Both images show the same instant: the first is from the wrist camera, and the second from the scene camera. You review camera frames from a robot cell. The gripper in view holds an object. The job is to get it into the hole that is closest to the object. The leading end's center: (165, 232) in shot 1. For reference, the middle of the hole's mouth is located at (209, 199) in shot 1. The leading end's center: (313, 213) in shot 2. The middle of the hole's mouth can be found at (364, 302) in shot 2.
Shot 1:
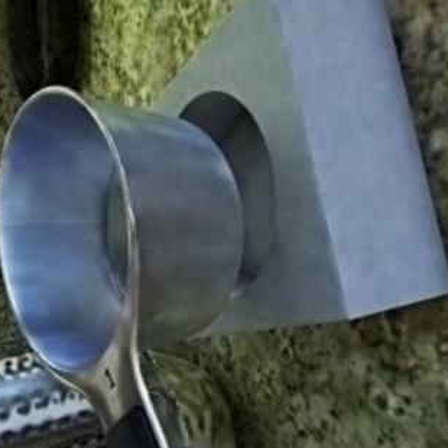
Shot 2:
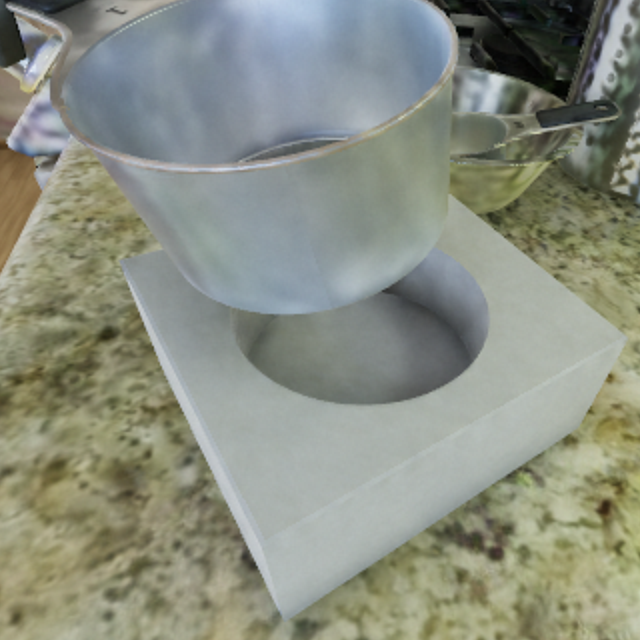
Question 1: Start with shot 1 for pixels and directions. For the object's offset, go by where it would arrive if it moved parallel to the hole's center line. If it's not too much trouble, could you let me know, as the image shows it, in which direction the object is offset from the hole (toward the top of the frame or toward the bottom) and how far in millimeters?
Toward the bottom of the frame, 11.1 mm
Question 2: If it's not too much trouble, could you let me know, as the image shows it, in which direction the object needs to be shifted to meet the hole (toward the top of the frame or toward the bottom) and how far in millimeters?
Toward the top of the frame, 11.1 mm
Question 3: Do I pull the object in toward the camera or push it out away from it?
Push it out away from the camera, 12.9 mm.
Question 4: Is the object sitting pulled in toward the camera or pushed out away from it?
Pulled in toward the camera, 12.9 mm.
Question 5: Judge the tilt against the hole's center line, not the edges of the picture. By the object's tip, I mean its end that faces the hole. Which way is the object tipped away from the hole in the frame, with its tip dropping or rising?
dropping
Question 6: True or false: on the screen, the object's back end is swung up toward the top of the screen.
True
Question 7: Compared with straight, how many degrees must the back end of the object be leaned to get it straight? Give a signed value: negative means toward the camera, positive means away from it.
+12°
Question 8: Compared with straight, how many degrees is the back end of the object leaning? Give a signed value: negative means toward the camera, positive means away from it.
-12°
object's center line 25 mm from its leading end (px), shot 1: (108, 234)
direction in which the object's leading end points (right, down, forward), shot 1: [0.74, -0.11, 0.66]
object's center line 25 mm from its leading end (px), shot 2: (290, 137)
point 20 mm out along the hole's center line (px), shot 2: (366, 253)
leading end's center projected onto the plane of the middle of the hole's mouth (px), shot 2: (317, 287)
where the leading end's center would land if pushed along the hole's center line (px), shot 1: (228, 225)
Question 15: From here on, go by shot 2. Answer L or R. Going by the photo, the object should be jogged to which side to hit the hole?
R
